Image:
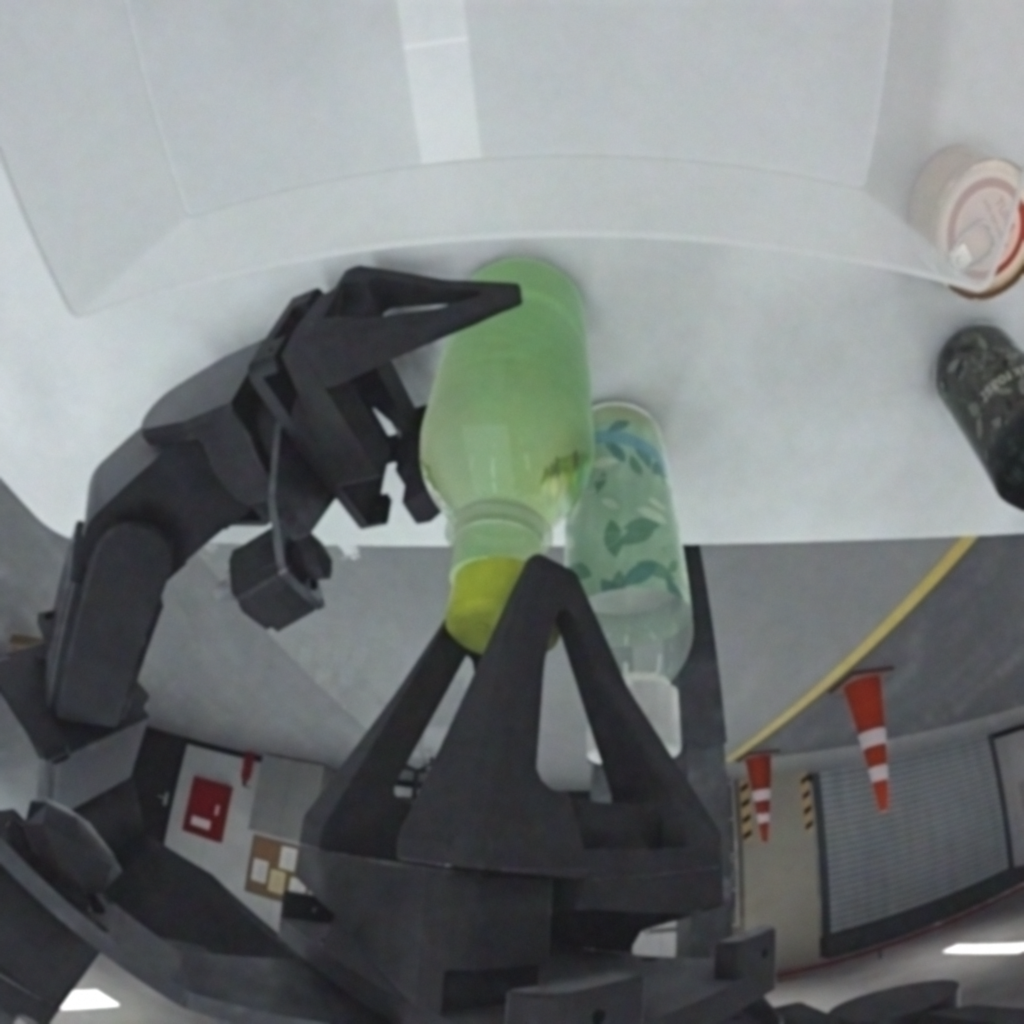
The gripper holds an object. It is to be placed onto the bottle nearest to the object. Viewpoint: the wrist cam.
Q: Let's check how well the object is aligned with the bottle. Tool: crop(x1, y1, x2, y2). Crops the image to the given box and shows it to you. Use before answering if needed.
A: crop(440, 450, 670, 680)
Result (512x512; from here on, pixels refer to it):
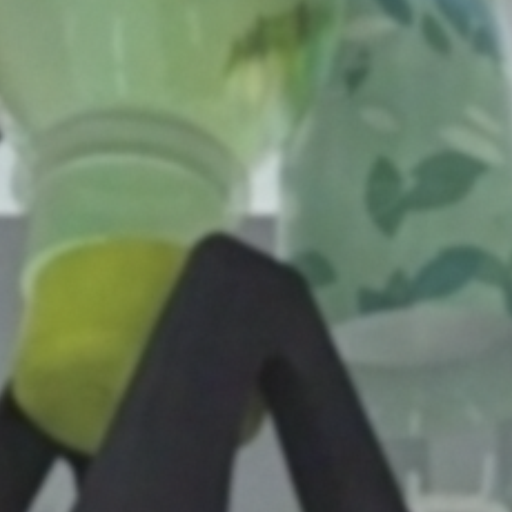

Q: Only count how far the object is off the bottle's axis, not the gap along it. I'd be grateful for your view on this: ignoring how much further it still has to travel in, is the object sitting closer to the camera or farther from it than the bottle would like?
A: closer

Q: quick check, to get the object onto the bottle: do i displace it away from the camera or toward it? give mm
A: away from the camera, 5.6 mm

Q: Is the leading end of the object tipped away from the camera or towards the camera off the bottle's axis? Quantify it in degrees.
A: Away, 2.6°

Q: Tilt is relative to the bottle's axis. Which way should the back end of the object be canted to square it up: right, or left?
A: It should be canted right.

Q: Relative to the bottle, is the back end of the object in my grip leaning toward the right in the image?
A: No

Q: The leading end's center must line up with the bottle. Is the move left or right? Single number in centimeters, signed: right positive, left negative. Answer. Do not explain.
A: -0.42

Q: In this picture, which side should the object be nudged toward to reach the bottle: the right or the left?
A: It should be nudged toward the left.

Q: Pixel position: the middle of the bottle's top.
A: [121, 294]

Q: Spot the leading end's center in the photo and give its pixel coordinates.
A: [153, 314]

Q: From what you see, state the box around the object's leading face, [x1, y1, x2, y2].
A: [31, 238, 278, 378]

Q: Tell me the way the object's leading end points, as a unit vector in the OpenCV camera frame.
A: [0.14, -0.74, 0.66]

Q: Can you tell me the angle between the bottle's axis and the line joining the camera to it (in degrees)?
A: 59.0°

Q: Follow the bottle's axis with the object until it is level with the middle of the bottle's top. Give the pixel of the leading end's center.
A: [156, 273]
